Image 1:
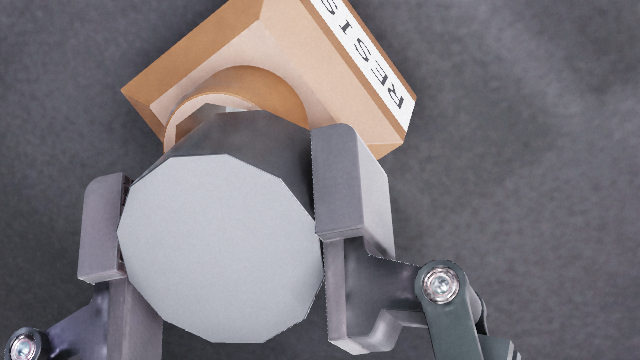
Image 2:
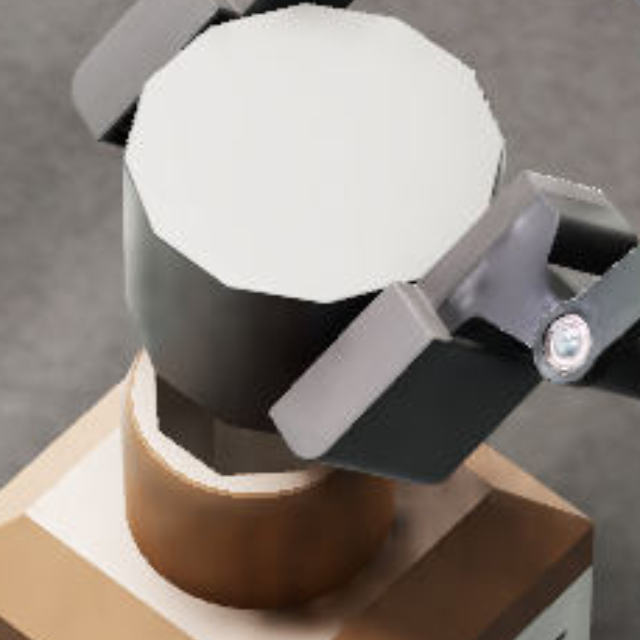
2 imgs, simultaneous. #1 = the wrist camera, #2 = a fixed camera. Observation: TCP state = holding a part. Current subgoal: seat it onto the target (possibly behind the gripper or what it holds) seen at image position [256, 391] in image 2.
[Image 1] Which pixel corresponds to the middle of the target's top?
(222, 153)
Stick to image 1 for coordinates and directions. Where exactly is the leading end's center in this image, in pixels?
(256, 197)
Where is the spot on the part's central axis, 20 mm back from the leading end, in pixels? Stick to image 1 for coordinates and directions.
(222, 248)
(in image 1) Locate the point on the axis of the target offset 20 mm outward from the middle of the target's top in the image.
(184, 194)
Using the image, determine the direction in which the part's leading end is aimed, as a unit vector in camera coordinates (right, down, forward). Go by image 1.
[0.20, -0.39, 0.90]
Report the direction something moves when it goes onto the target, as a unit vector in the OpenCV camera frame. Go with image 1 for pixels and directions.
[0.20, -0.37, 0.91]
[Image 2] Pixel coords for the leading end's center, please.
(312, 292)
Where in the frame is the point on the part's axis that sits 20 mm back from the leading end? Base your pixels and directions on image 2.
(314, 163)
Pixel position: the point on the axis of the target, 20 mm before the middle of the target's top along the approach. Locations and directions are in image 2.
(253, 264)
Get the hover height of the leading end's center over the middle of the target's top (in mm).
4 mm
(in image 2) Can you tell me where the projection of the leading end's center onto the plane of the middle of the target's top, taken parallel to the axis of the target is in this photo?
(312, 316)
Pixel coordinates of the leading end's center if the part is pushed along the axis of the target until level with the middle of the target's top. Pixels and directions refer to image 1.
(261, 189)
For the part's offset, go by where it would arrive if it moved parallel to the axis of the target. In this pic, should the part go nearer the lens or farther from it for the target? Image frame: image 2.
Nearer
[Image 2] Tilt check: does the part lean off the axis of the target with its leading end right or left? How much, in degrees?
left, 1°
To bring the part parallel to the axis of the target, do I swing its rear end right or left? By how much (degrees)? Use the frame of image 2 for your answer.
left, 1°
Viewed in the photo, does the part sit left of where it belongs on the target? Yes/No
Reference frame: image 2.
No
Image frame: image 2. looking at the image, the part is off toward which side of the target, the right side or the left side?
the right side
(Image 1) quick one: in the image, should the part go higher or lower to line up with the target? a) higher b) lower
a
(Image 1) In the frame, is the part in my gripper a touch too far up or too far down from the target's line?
down
